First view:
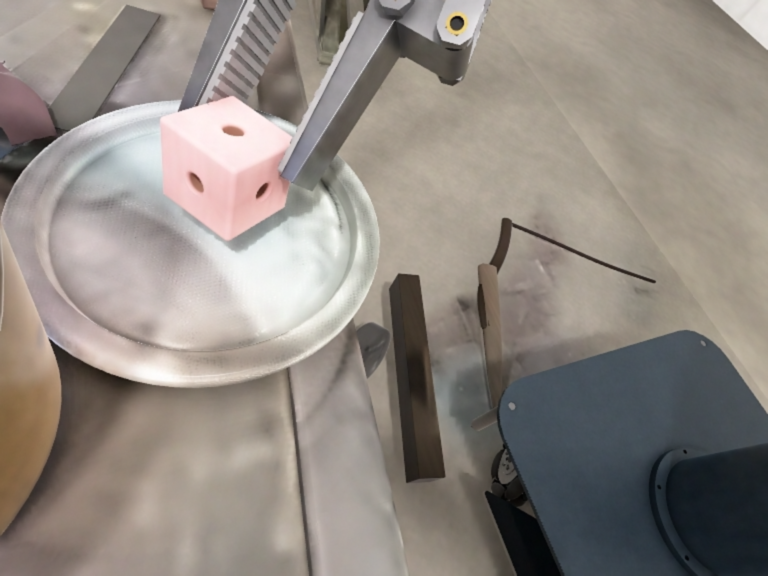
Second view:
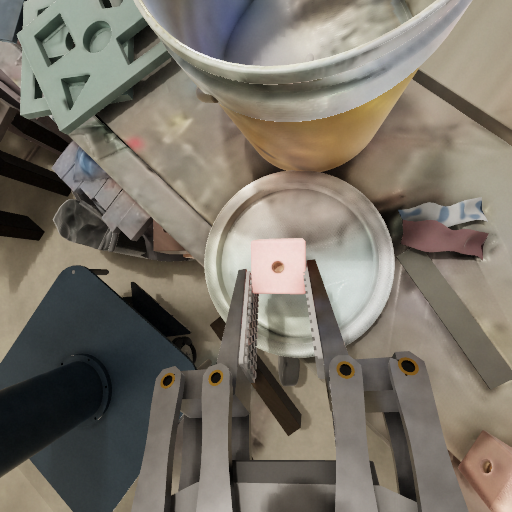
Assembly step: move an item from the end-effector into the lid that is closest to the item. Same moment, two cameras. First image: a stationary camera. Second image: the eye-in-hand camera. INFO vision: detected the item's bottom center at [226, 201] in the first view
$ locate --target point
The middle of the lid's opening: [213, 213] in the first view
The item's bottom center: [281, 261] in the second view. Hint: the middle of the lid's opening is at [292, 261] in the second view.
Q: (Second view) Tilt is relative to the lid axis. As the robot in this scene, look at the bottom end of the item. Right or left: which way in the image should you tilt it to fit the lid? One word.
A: right
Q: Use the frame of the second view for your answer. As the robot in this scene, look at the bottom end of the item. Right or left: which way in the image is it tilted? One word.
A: left
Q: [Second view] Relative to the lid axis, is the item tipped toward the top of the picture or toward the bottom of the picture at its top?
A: down
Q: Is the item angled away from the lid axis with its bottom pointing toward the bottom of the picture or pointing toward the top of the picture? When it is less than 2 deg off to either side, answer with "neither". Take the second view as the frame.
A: up
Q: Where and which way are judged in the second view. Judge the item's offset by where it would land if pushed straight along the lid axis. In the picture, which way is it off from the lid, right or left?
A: left
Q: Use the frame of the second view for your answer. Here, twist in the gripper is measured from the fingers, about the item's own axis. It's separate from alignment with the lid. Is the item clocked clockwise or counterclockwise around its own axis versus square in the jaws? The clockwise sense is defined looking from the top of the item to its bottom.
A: clockwise
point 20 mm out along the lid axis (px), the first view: [210, 176]
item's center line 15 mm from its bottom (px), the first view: [230, 167]
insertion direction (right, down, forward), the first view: [-0.27, 0.50, 0.82]
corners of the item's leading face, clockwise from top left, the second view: [258, 239], [303, 238], [304, 283], [259, 282]
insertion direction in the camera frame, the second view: [0.19, 0.07, 0.98]
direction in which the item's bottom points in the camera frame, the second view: [0.16, -0.10, 0.98]
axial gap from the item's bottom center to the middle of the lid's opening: 13 mm
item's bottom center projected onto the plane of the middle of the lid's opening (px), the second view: [282, 261]
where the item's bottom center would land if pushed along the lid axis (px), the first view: [228, 223]
